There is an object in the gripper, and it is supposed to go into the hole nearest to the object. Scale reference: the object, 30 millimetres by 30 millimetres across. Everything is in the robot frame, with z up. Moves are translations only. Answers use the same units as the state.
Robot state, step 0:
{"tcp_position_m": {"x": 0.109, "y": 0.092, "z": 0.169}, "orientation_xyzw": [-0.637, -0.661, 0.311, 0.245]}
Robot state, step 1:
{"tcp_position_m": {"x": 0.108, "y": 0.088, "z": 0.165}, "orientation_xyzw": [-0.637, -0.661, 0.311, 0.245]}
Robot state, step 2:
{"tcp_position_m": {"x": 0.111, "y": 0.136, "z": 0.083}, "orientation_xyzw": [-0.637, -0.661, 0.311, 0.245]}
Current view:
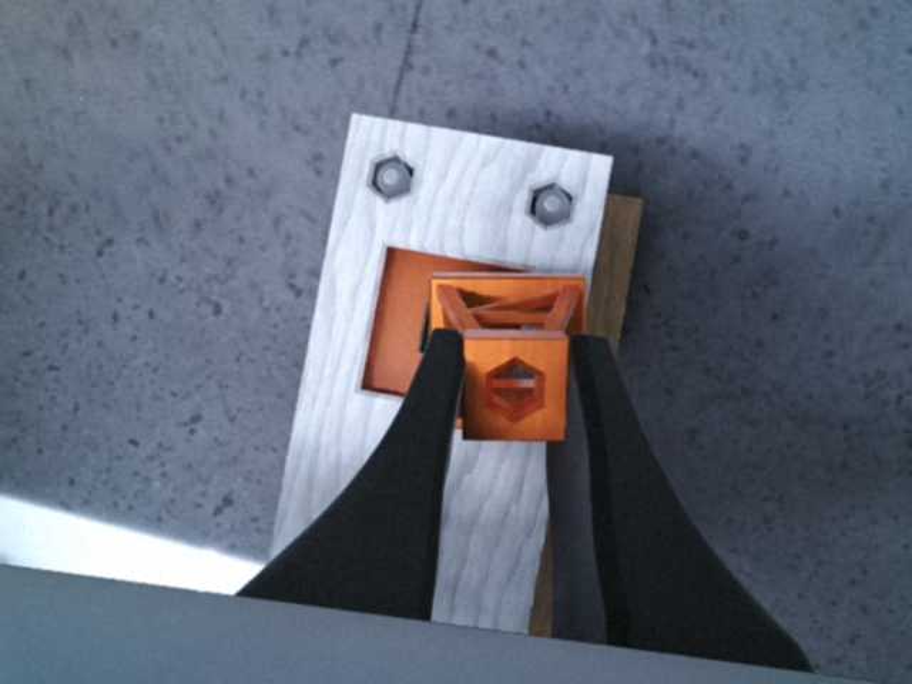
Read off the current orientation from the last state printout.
[-0.637, -0.661, 0.311, 0.245]

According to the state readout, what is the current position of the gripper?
{"x": 0.111, "y": 0.136, "z": 0.083}

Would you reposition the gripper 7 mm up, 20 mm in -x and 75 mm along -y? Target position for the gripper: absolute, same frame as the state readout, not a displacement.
{"x": 0.091, "y": 0.061, "z": 0.090}
